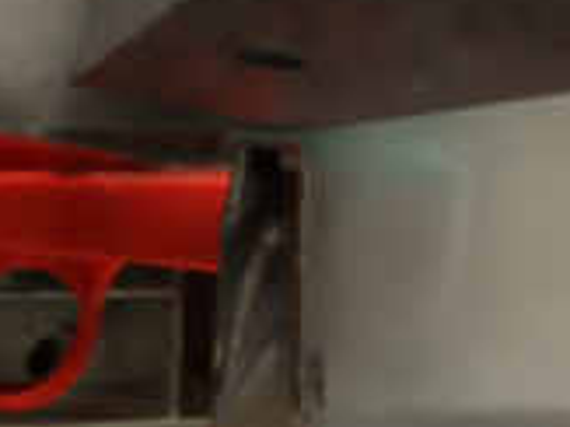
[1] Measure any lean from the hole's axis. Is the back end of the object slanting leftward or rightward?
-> It slants rightward.
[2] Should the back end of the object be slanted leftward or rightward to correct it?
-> It should be slanted leftward.
